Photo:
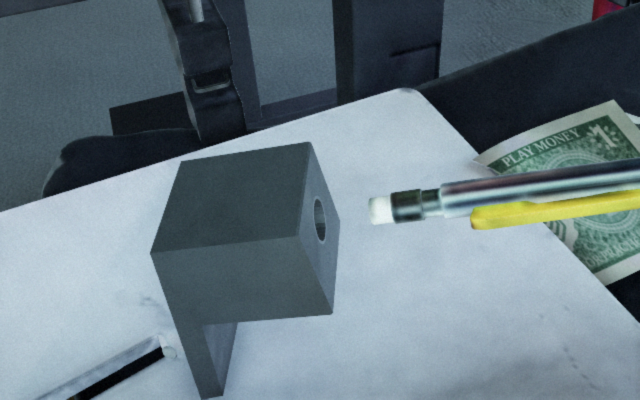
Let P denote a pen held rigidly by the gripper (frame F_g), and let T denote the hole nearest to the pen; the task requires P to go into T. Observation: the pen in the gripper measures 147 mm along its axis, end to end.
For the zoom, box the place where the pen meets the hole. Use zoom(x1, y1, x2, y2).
zoom(280, 70, 540, 330)
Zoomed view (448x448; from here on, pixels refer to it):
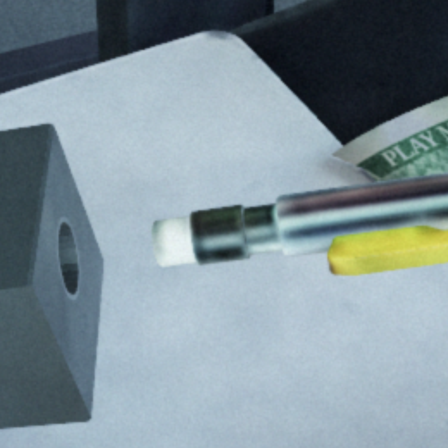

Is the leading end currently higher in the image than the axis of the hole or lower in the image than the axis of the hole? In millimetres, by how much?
1 mm higher

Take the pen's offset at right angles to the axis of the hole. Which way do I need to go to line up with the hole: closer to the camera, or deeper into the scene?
Deeper into the scene.

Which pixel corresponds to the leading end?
(155, 243)

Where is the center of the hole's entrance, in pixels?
(68, 258)

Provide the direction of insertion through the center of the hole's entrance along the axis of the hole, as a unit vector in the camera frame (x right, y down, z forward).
[-0.96, 0.12, 0.25]

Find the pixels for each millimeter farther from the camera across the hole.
1.8

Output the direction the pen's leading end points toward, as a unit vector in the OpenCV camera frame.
[-0.96, 0.13, 0.25]

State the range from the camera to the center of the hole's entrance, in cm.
15.1 cm

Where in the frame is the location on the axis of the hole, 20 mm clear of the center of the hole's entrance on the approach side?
(213, 240)

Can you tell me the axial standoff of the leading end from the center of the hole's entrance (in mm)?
13

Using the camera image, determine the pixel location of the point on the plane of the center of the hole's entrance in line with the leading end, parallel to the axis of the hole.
(64, 255)

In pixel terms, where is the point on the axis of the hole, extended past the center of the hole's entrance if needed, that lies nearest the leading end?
(158, 247)

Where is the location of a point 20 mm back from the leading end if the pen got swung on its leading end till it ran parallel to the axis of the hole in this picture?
(308, 225)

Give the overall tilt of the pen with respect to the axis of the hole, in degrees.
1
